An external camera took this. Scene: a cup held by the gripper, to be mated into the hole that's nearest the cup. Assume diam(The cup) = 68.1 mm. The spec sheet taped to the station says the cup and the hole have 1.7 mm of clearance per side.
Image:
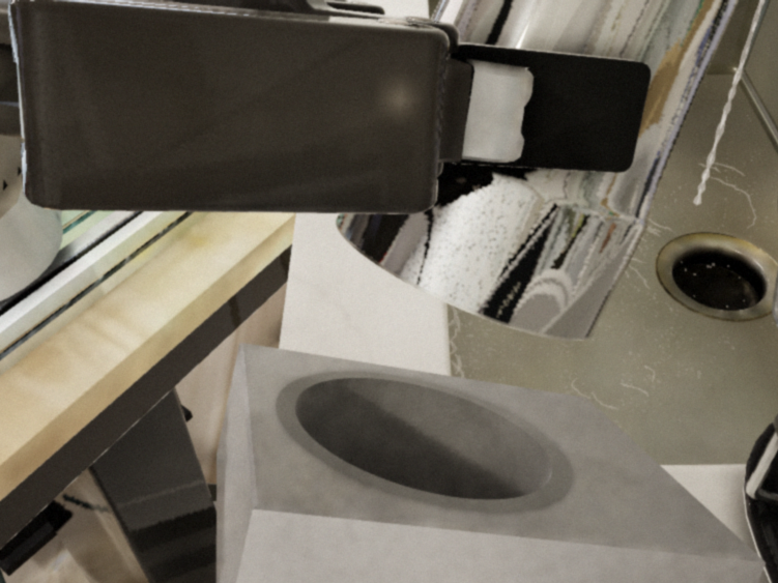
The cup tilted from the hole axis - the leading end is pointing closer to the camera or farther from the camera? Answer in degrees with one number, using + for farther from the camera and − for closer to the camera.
2.6

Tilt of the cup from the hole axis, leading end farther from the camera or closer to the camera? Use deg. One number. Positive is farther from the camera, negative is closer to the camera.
2.6

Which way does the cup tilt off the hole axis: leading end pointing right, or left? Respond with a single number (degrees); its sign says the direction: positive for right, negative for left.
-9.1

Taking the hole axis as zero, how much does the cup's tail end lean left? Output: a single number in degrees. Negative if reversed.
-9.1

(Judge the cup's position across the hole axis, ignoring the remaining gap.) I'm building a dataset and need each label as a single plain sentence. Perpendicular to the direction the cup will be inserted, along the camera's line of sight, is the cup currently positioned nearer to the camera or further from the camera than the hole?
It is positioned nearer to the camera.

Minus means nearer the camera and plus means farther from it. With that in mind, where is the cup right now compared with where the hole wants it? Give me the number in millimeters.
-11.8 mm

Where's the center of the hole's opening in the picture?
(424, 430)

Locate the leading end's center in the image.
(465, 272)

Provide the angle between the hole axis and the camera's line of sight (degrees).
68.1°

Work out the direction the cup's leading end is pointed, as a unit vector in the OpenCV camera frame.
[-0.38, 0.88, 0.28]

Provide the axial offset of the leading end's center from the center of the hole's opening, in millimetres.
47.4 mm

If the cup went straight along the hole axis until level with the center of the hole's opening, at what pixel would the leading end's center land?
(417, 446)

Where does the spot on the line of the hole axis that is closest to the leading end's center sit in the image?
(468, 265)
